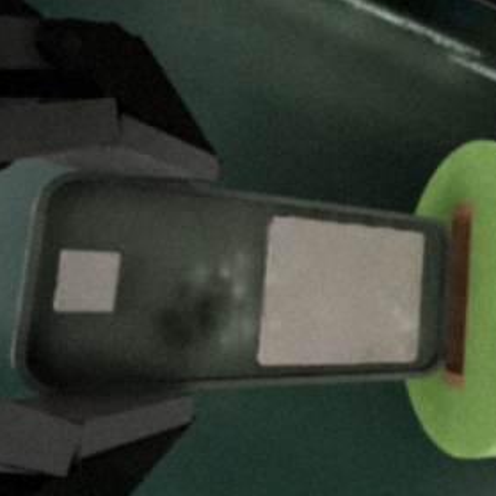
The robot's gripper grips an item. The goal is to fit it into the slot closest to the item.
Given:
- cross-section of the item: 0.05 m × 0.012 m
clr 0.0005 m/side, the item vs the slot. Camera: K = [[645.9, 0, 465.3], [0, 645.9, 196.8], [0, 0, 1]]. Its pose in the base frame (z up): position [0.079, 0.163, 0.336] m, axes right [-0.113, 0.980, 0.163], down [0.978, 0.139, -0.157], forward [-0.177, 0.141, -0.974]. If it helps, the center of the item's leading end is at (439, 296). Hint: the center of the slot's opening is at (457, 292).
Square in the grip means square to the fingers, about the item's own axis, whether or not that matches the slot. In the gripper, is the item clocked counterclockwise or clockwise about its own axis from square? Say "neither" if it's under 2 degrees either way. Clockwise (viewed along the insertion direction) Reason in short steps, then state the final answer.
Across its leading end, its midline runs from (435, 361) to (443, 234)
Square in the fingers, that would run from (436, 361) to (442, 234)
So it's rolled about 1° clockwise
Answer: neither
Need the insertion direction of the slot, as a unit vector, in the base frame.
[-0.05, 0.94, -0.33]
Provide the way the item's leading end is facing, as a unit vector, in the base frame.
[-0.07, 0.87, -0.49]
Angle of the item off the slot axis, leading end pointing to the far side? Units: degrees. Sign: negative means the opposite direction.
10
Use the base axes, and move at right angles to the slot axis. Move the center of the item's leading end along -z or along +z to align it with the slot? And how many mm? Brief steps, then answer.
Move toward the bottom of the picture ≈ -1.9 mm, along [1.00, 0.05, -0.02]
Move to the far side ≈ -5.0 mm, along [0.00, -0.33, -0.94]
z: -1.9 × -0.02 + -5.0 × -0.94 = 4.7 mm
Answer: 4.7 mm +z
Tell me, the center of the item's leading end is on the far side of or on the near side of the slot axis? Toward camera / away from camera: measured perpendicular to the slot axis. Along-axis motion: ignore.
far side
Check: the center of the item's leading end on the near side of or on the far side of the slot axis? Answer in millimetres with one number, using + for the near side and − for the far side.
-5.0
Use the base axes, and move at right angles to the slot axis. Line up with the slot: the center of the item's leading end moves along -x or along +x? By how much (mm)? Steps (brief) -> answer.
Move toward the bottom of the picture ≈ -1.9 mm, along [1.00, 0.05, -0.02]
Move to the far side ≈ -5.0 mm, along [0.00, -0.33, -0.94]
x: -1.9 × 1.0 + -5.0 × 0.0 = -1.9 mm
Answer: 1.9 mm -x
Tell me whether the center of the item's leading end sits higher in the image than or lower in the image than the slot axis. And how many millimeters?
1.9 mm lower
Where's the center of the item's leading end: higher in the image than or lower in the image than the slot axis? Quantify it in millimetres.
1.9 mm lower
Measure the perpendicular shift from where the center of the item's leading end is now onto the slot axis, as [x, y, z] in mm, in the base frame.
[-1.9, 1.6, 4.8]
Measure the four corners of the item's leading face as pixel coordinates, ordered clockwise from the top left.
(433, 234), (453, 233), (446, 363), (425, 359)
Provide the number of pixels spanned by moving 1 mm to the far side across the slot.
1.4
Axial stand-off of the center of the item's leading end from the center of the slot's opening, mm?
3.9 mm
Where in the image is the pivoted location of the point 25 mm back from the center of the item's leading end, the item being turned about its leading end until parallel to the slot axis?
(367, 292)
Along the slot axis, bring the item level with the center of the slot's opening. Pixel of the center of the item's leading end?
(450, 297)
